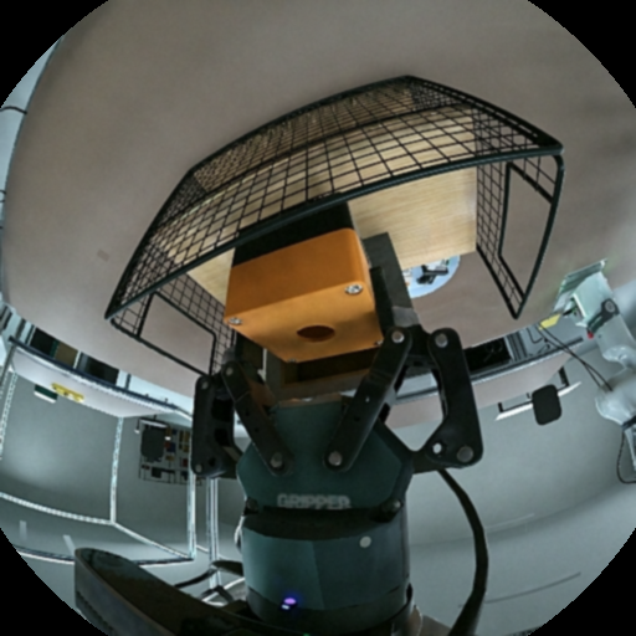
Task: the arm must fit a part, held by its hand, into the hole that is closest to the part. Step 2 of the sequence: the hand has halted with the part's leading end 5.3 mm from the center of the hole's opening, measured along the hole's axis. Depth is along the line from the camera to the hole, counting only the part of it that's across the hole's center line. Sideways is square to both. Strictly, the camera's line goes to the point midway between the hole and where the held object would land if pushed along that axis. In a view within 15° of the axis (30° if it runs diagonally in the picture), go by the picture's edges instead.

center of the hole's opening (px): (331, 330)
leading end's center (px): (332, 314)
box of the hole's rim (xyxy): [284, 279, 391, 384]
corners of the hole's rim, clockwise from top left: (285, 306), (374, 279), (391, 363), (284, 384)
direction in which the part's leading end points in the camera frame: [0.36, 0.43, 0.83]
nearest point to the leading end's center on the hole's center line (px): (328, 327)
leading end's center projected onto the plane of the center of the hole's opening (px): (335, 317)
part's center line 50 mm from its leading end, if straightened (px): (302, 271)

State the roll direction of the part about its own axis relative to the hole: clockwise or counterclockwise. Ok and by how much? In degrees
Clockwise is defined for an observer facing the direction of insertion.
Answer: clockwise, 1°

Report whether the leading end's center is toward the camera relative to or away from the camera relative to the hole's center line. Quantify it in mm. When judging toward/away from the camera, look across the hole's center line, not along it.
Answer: away, 7.4 mm

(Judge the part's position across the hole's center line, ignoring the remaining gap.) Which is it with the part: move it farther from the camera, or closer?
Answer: Move it closer to the camera, 7.4 mm.

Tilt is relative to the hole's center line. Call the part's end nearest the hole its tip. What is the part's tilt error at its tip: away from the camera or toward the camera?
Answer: The tip is off by 5° away from the camera.

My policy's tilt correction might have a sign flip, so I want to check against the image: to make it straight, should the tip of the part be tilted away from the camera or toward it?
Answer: The tip should be tilted toward the camera.

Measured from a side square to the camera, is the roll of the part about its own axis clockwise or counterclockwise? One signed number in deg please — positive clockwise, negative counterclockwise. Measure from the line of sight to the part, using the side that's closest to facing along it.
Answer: 26
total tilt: 5°
